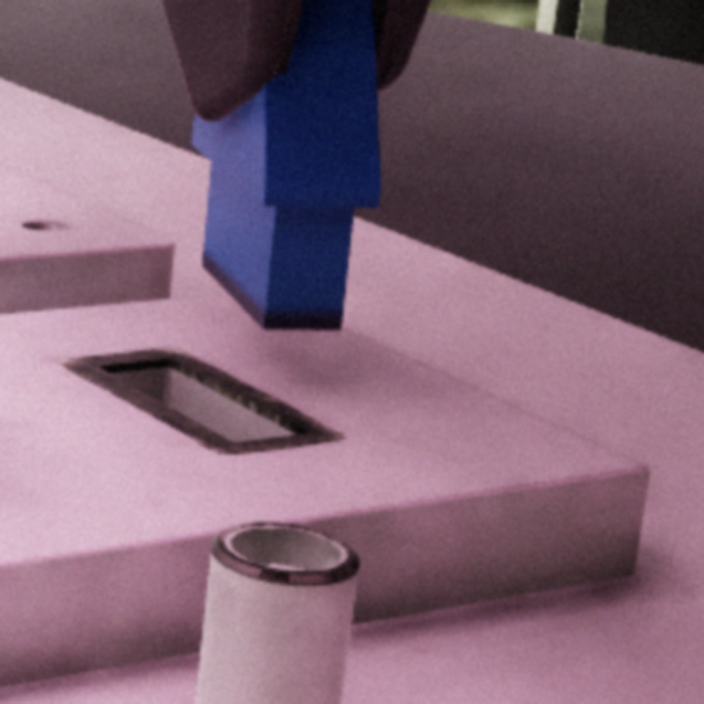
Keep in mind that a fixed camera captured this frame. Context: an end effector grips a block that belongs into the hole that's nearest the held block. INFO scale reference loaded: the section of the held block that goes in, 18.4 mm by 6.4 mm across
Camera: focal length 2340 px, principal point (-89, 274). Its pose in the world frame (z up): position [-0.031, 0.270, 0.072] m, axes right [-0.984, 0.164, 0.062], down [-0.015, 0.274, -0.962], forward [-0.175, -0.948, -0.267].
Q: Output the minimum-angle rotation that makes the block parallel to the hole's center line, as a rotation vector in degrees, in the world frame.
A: [0, -1, 0]

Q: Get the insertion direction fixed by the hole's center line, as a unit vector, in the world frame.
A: [0.00, 0.00, -1.00]

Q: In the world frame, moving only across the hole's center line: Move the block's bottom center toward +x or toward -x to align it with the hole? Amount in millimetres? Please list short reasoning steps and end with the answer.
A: Move to the right ≈ -4.6 mm, along [-0.95, 0.32, 0.00]
Move away from the viewer ≈ -11.7 mm, along [-0.32, -0.95, 0.00]
x: -4.6 × -0.95 + -11.7 × -0.32 = 8.1 mm
Answer: +x, 8.1 mm

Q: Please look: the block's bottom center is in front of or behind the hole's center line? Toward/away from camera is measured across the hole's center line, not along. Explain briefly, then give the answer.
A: Bottom at (268, 296), hole at (200, 398)
Gap along the axis ≈ 5.6 mm
Pushed straight in, it lands at (261, 361)
Its miss has a component of 43.1 px away from the viewer
Scale that way ≈ 3.68 px/mm
Offset = 43.1 / 3.68 = 11.7 mm
Answer: Behind

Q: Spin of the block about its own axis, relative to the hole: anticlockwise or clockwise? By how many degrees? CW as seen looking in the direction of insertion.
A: Clockwise, 19 degrees

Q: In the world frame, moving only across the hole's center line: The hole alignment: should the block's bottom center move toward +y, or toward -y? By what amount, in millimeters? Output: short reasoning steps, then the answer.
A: Move to the right ≈ -4.6 mm, along [-0.95, 0.32, 0.00]
Move away from the viewer ≈ -11.7 mm, along [-0.32, -0.95, 0.00]
y: -4.6 × 0.32 + -11.7 × -0.95 = 9.6 mm
Answer: +y, 9.6 mm

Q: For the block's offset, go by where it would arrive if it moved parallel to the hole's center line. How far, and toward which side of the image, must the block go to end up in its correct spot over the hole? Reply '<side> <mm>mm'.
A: left 4.6mm

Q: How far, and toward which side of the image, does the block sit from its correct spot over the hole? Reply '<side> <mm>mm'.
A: right 4.6mm

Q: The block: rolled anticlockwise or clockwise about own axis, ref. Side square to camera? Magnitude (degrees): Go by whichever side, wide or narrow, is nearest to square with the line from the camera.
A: Anticlockwise, 19 degrees

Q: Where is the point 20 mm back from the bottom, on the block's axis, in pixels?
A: (292, 58)

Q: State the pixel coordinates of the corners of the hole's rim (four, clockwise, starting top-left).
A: (95, 365), (170, 357), (312, 432), (232, 443)

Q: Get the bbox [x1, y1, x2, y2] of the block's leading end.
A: [201, 265, 341, 330]

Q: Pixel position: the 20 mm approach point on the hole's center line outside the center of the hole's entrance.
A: (224, 151)

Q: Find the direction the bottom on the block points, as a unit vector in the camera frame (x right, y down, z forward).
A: [-0.05, 0.96, 0.27]

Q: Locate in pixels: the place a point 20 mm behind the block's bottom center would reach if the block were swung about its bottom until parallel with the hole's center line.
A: (294, 58)

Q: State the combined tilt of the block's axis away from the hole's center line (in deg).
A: 1 degree
